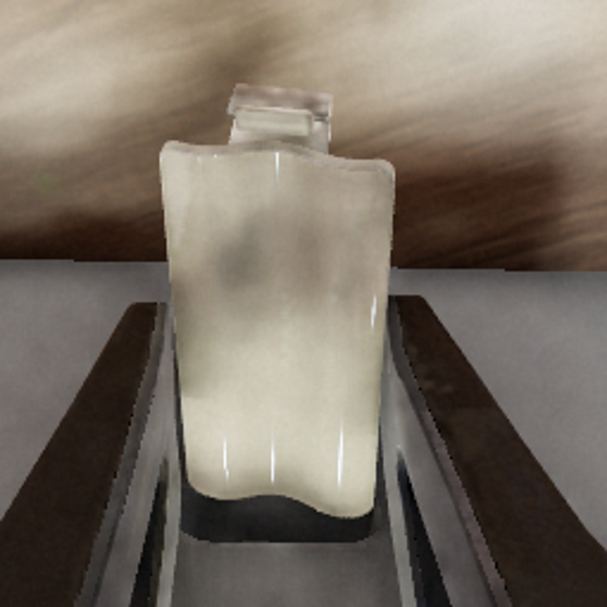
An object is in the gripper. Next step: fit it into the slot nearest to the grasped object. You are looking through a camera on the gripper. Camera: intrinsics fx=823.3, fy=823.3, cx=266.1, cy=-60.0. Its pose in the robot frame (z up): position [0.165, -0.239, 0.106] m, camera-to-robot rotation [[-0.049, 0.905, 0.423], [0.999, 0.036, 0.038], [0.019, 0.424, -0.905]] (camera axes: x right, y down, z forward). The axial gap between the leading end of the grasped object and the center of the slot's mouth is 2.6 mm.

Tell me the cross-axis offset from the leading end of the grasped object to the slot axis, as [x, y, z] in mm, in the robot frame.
[0.0, 0.0, 0.0]

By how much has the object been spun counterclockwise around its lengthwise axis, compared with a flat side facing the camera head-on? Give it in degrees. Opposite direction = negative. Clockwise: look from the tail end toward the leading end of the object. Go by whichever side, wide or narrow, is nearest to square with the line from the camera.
-9

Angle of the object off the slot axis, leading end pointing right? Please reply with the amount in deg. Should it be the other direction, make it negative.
4

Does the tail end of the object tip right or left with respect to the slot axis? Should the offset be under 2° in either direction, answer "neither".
Left

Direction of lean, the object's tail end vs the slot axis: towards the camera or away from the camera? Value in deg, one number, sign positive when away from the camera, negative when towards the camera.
-1

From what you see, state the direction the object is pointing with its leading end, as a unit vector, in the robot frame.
[1.00, 0.06, 0.00]

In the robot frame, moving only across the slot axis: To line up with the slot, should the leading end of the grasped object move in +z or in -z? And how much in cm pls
0.00 cm

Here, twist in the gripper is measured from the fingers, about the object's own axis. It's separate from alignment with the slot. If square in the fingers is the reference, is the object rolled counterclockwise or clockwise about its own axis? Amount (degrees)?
10° clockwise

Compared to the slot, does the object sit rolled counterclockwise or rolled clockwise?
Clockwise
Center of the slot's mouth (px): (279, 514)
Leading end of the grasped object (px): (280, 502)
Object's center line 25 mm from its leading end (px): (278, 368)
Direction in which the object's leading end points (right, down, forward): [0.01, 0.90, 0.43]
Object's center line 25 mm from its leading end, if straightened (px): (292, 368)
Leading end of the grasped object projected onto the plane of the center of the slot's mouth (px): (278, 514)
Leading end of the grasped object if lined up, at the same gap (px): (280, 502)
